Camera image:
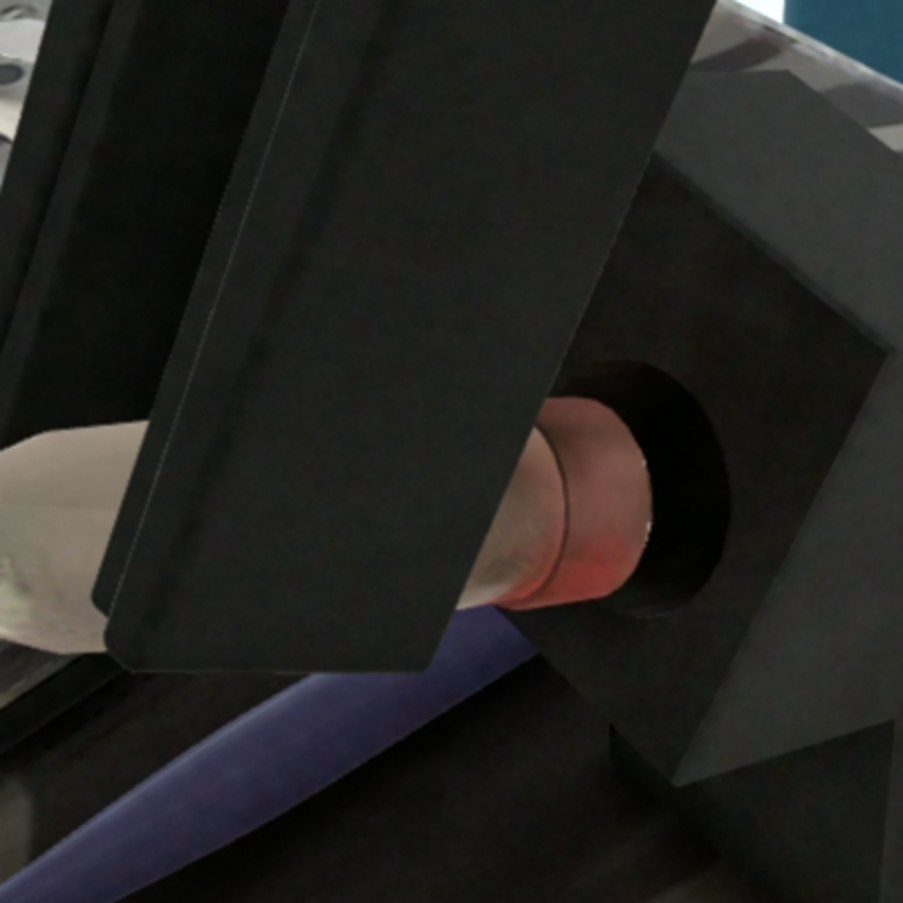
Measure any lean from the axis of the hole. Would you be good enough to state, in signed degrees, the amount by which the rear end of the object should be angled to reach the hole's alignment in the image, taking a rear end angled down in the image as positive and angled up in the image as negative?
+5°
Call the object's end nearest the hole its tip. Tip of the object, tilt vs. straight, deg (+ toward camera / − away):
6°
